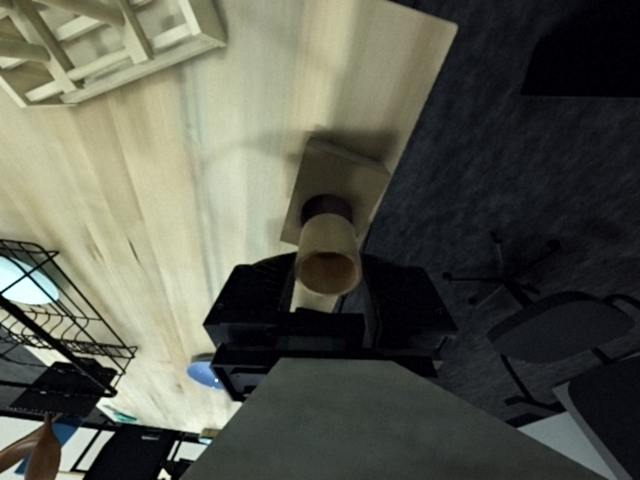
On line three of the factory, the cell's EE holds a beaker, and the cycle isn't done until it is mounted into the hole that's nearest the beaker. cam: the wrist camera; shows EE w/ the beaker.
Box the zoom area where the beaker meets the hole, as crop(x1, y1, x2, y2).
crop(260, 180, 400, 320)
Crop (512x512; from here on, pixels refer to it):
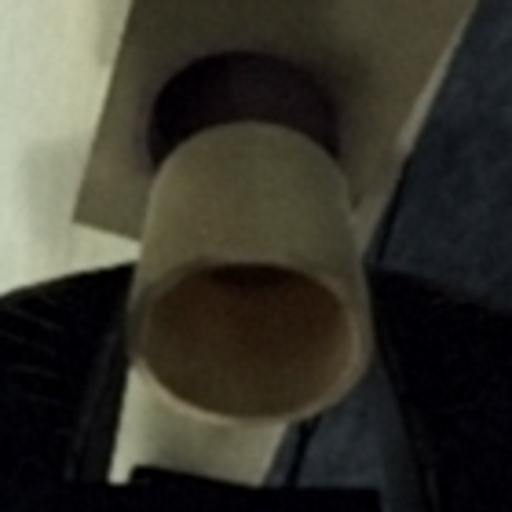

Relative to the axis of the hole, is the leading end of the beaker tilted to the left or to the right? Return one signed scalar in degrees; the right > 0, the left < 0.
-2

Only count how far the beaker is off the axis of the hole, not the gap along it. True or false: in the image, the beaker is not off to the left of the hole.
True

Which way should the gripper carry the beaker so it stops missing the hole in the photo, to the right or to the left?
It should carry it to the left.

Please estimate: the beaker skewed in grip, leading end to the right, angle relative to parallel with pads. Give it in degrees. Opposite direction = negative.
0

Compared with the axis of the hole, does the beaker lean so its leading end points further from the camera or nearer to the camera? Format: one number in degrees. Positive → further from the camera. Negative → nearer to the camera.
0

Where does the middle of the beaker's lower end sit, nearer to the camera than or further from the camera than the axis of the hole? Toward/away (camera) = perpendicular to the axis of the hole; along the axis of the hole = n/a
further

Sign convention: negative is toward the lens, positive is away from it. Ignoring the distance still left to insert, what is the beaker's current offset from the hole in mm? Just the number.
12.4
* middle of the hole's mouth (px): (242, 142)
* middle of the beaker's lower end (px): (249, 208)
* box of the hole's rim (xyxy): [145, 51, 340, 221]
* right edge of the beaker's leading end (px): (347, 213)
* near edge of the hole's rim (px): (248, 50)
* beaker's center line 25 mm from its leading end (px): (248, 261)
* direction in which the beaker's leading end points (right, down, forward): [0.04, -0.58, 0.81]
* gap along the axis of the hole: 17.0 mm
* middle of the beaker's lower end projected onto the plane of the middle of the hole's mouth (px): (250, 178)
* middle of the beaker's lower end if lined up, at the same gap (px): (240, 172)
